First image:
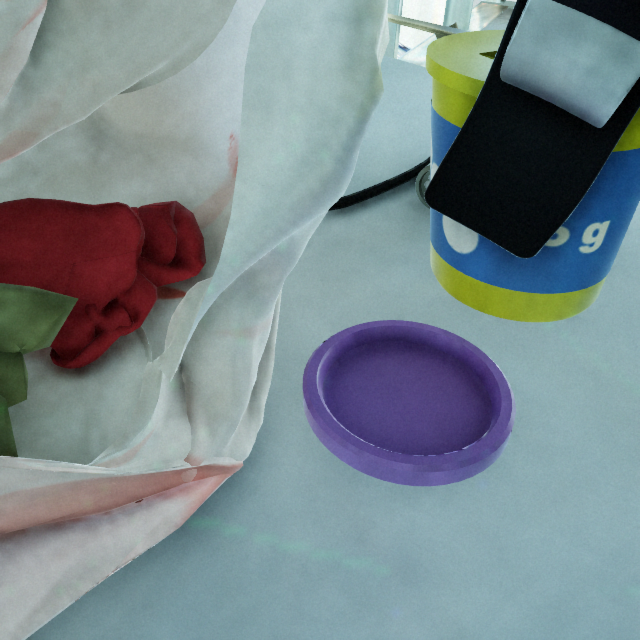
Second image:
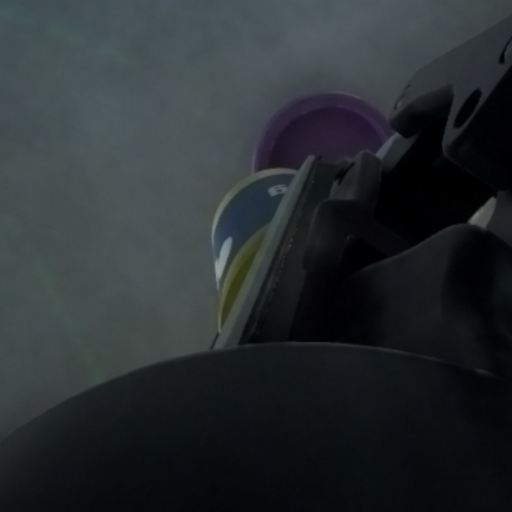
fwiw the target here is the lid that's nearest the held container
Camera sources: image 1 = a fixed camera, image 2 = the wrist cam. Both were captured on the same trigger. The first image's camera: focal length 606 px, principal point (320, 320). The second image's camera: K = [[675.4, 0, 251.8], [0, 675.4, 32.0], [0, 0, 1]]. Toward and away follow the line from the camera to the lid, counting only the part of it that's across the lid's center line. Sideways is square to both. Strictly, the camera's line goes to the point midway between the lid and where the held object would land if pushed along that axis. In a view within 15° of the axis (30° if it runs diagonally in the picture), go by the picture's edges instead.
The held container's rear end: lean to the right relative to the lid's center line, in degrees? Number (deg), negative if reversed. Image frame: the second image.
1

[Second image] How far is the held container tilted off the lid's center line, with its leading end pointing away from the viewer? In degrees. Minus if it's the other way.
-1

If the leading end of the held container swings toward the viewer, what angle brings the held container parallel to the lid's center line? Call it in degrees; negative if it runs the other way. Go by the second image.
-1

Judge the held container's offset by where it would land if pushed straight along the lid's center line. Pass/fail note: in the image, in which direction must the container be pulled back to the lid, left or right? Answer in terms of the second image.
Right

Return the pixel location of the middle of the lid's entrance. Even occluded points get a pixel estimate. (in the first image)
(408, 382)

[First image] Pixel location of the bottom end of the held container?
(511, 274)

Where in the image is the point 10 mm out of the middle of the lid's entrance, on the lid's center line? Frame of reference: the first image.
(413, 350)

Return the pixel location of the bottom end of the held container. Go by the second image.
(275, 229)

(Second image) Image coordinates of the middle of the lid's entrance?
(330, 171)

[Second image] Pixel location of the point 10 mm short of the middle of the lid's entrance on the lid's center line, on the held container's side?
(338, 181)

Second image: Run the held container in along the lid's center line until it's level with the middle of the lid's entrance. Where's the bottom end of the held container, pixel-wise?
(261, 198)

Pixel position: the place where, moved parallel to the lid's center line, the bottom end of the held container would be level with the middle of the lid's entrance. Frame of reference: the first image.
(488, 356)

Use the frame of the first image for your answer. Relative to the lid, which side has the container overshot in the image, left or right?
Right

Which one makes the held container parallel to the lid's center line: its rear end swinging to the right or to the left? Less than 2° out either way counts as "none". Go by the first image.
none

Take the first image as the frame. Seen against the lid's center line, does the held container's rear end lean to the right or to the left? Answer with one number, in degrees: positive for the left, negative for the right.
2
